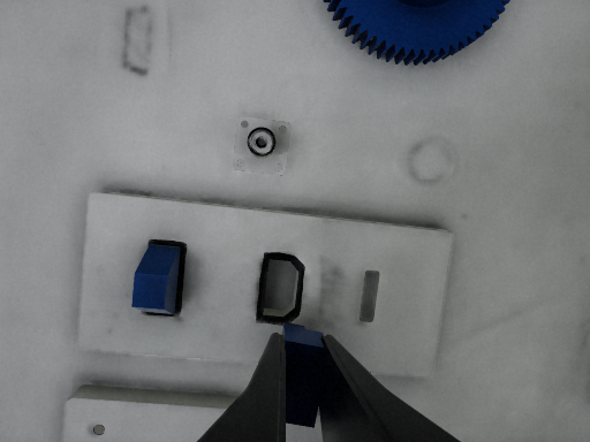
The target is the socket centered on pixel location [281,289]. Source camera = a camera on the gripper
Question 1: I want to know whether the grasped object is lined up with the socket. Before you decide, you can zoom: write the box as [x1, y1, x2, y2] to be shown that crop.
[220, 192, 470, 442]
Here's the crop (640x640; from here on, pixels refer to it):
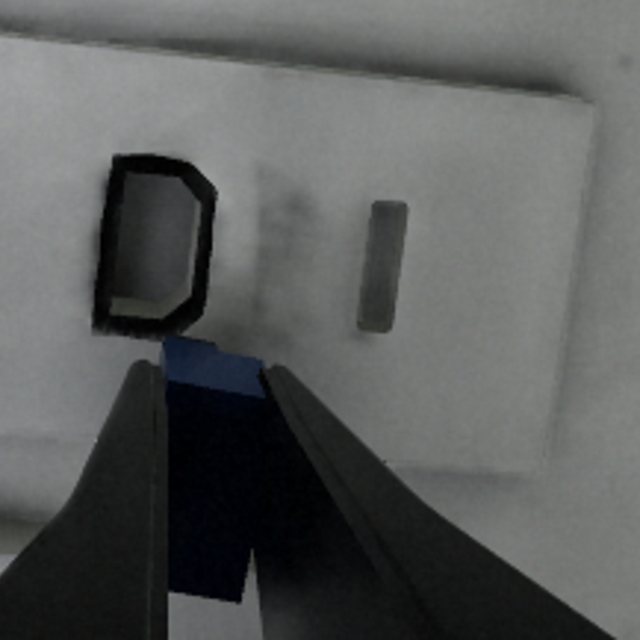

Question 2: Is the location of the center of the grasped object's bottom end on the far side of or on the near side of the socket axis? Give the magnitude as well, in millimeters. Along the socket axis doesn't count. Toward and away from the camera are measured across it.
far side, 19.2 mm

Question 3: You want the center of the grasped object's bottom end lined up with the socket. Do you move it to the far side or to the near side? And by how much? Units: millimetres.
near side, 19.2 mm

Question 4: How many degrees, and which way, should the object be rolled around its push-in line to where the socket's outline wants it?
5° counterclockwise.

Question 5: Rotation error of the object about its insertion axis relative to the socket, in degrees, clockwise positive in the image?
+5

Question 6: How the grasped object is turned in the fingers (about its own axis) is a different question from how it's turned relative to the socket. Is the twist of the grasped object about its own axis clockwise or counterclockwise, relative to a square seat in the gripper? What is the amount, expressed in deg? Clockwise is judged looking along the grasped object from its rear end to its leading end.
clockwise, 8°

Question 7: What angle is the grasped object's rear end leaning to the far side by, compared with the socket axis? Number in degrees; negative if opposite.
-4

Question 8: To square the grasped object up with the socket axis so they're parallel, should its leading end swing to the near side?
yes

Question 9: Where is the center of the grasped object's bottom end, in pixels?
[189, 410]

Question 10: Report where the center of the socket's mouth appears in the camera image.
[157, 248]

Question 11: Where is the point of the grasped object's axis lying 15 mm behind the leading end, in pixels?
[197, 455]

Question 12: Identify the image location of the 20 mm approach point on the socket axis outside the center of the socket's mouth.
[165, 295]

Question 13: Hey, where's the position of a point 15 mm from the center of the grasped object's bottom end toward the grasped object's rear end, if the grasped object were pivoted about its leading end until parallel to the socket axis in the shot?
[199, 465]

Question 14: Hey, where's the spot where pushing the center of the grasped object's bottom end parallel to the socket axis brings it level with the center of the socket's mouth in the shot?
[186, 393]
